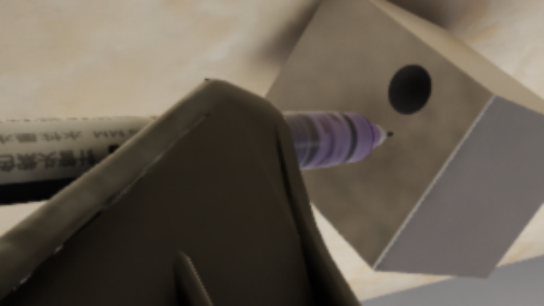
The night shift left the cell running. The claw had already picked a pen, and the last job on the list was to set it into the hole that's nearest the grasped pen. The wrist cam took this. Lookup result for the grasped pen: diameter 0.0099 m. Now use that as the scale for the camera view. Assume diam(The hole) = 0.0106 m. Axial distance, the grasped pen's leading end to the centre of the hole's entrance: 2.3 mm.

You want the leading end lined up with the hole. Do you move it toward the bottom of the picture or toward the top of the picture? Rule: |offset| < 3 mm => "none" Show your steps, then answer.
Leading end at (392, 134), hole at (409, 89)
Gap along the axis ≈ 2.3 mm
Pushed straight in, it lands at (398, 135)
Its miss has a component of 47.5 px toward the bottom of the picture
Scale that way ≈ 4.89 px/mm
Offset = 47.5 / 4.89 = 9.7 mm
Final answer: up
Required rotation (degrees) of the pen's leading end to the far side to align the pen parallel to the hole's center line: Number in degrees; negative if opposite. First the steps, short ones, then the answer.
Leading end at (392, 134)
50 mm back along its center line: (232, 145)
If it were straight, that would be at (210, 82)
The difference has a component of 34.4 px to the near side
At about 4.35 px/mm, that's 34.4 / 4.35 = 7.9 mm
Its rear end leans asin(7.9 / 50) = 9° that way, so its leading end points to the far side
Final answer: -9
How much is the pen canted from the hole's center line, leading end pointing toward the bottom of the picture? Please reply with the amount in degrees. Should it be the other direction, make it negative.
-9
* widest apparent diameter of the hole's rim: 52 px
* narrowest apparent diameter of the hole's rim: 42 px
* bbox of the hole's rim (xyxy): [388, 64, 431, 114]
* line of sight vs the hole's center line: 36°
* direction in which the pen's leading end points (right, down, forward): [0.59, -0.02, 0.81]
